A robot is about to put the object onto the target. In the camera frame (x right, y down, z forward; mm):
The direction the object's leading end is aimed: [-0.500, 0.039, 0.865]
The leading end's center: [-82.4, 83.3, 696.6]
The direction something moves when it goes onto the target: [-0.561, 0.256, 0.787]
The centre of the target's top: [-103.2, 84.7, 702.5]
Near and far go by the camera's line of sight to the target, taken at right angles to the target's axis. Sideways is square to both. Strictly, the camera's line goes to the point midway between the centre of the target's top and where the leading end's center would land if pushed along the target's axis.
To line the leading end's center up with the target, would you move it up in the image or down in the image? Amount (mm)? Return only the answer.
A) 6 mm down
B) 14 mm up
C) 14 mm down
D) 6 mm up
D
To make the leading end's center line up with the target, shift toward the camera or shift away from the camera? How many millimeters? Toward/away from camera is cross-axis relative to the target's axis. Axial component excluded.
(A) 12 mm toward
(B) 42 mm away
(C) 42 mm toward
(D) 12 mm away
A
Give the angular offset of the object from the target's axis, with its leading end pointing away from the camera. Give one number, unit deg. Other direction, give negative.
8.4
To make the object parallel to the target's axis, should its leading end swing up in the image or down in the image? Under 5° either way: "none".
Down
